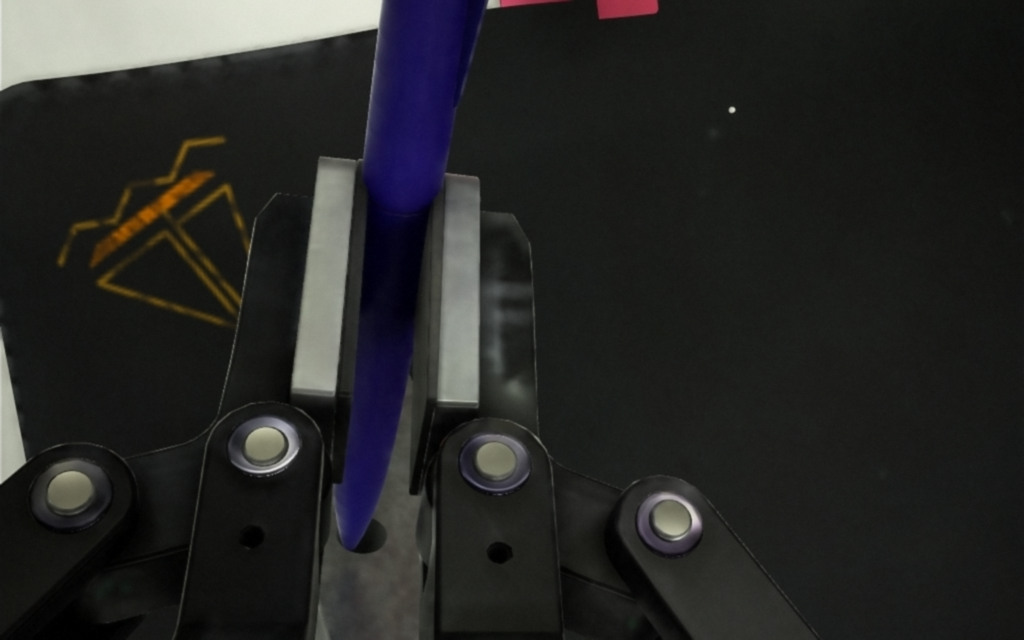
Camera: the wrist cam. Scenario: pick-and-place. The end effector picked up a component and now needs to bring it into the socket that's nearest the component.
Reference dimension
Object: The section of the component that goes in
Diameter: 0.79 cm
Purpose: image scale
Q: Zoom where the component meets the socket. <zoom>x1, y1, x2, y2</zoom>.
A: <zoom>230, 400, 460, 630</zoom>
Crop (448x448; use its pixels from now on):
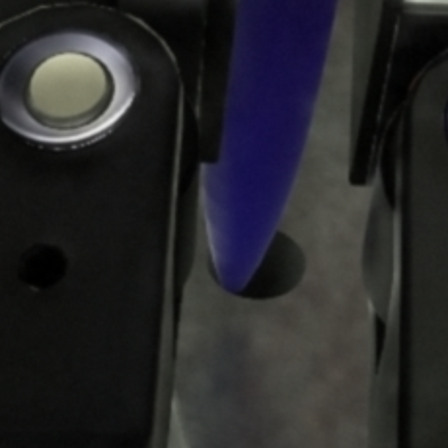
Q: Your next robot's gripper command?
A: Tilt the component's tail end 13 degrees farther from the camera, pivoting on its leading end. Shift the component 1.9 mm right and 5.8 mm farther from the camera. Then guide it straight in.
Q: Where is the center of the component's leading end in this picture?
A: (233, 282)
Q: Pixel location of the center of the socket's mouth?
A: (256, 262)
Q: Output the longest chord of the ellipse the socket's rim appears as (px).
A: 99 px
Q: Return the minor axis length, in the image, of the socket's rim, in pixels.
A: 73 px
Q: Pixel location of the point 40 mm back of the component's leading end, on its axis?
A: (270, 29)
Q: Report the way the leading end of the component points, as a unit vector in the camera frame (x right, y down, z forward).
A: [-0.18, 0.67, 0.72]
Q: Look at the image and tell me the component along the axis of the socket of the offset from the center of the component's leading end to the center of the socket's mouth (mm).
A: 3.0 mm
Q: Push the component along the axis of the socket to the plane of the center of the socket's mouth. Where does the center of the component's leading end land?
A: (229, 303)
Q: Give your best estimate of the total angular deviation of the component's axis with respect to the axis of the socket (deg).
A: 13 degrees
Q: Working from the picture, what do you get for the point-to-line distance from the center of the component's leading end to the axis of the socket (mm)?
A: 6.1 mm
